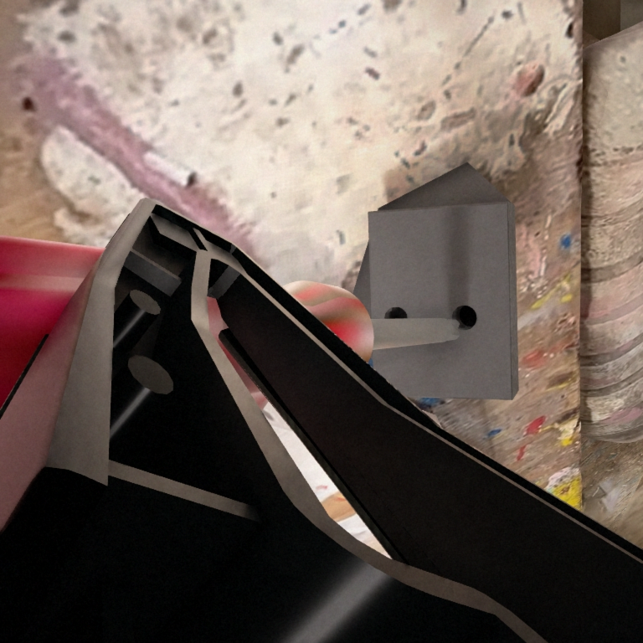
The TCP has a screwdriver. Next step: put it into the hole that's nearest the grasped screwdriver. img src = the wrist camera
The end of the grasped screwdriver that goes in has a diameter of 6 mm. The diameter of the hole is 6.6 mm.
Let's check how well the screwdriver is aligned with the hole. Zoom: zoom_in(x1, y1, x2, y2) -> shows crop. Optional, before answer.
zoom_in(390, 270, 490, 370)
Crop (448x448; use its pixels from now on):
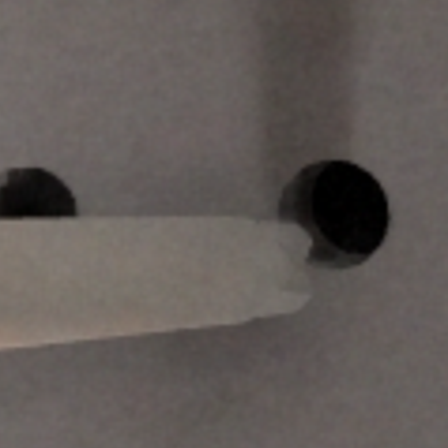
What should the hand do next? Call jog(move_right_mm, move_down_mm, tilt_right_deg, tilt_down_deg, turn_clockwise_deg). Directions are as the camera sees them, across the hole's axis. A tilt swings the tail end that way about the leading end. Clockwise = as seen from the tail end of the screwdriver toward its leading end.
jog(2.0, -2.9, 6, 4, 0)
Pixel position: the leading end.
[289, 266]
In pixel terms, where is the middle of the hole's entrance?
[333, 215]
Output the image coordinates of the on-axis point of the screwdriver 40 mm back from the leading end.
[39, 280]
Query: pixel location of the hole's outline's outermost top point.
[334, 159]
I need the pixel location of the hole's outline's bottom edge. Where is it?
[332, 270]
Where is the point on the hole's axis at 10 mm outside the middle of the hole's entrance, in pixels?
[300, 228]
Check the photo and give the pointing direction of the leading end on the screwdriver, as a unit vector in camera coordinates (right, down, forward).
[0.46, -0.01, 0.89]
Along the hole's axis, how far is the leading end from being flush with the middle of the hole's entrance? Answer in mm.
Unclear when looking along the axis: probably 0 to 20 mm. A look from the side would settle it.
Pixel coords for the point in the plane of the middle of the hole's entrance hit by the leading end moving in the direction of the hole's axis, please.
[298, 262]
